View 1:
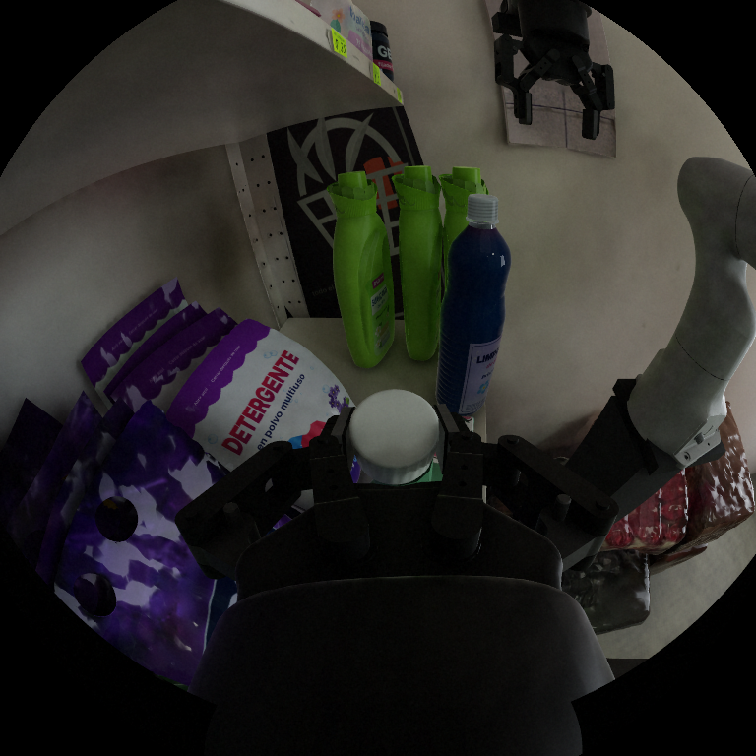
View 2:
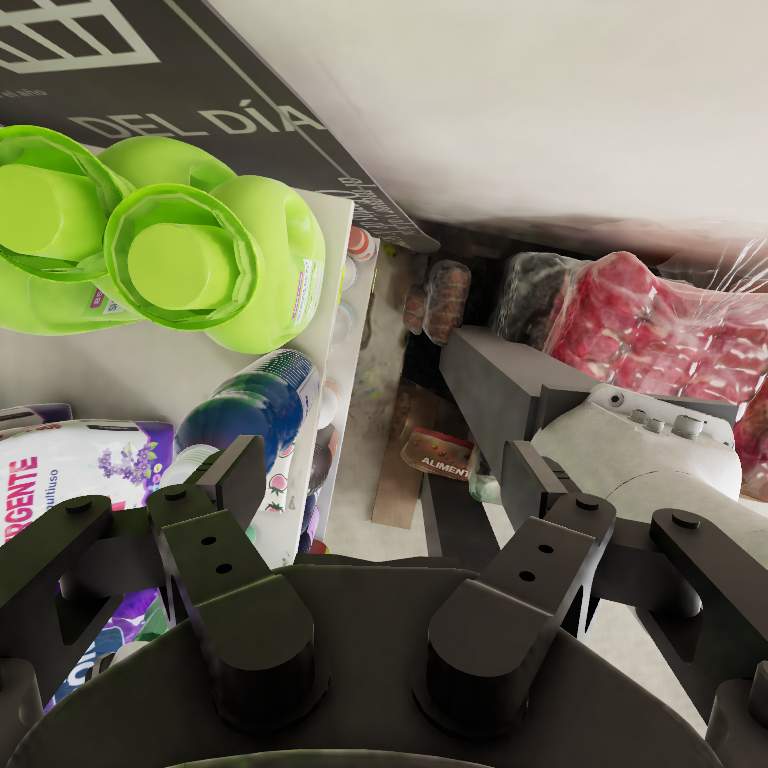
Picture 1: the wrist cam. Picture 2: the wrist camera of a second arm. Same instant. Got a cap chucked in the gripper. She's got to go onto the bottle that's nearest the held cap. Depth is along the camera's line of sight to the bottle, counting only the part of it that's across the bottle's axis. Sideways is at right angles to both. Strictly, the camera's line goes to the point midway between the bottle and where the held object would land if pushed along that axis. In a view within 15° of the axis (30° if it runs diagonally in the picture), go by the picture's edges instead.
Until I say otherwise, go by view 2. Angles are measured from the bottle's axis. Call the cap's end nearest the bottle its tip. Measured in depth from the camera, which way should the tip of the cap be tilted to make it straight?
Away from the camera

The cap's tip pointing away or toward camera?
toward

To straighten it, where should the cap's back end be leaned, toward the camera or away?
It should be leaned toward the camera.

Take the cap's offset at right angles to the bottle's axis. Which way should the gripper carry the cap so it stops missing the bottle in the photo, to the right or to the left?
It should carry it to the right.

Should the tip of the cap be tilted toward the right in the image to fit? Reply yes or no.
yes

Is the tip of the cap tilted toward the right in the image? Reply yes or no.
no

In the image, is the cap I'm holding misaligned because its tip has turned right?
No
